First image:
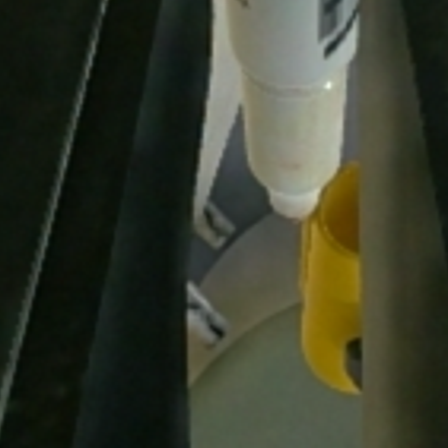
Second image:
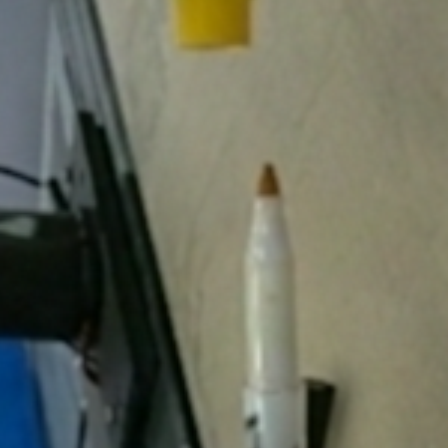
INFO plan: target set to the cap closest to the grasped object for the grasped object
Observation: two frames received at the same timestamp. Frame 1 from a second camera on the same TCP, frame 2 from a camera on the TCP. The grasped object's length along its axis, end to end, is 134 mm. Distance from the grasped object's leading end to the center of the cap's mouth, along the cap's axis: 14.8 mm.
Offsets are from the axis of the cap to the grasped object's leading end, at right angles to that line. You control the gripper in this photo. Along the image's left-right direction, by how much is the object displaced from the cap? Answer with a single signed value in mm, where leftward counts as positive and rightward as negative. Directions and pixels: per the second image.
-7.3 mm
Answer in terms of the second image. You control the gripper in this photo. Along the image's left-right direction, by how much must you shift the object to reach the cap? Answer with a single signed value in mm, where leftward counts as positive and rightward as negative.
+7.3 mm
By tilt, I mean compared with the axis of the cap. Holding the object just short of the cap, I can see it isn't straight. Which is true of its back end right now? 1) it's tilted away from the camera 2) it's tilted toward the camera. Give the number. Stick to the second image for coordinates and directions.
1
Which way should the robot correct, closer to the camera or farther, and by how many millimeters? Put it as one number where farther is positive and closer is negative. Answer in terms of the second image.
+7.0 mm
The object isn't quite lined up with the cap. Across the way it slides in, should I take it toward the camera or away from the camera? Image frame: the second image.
away
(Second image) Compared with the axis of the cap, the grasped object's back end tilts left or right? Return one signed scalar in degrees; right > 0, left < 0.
+1
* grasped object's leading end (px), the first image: x=294, y=217
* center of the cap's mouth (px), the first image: x=369, y=210
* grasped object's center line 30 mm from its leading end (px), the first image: x=293, y=55
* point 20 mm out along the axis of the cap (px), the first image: x=379, y=126
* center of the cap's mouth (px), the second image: x=214, y=47
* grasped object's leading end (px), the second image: x=268, y=162
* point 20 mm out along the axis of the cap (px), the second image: x=220, y=195
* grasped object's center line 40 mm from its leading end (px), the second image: x=274, y=417
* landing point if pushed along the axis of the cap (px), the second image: x=266, y=45
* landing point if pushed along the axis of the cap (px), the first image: x=292, y=274
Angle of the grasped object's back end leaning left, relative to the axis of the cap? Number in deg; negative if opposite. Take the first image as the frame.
+1
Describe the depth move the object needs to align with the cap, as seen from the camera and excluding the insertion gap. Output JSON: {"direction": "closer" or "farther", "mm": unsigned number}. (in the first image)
{"direction": "farther", "mm": 7.3}
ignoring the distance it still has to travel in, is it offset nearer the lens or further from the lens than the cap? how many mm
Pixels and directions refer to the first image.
nearer the lens, 7.3 mm
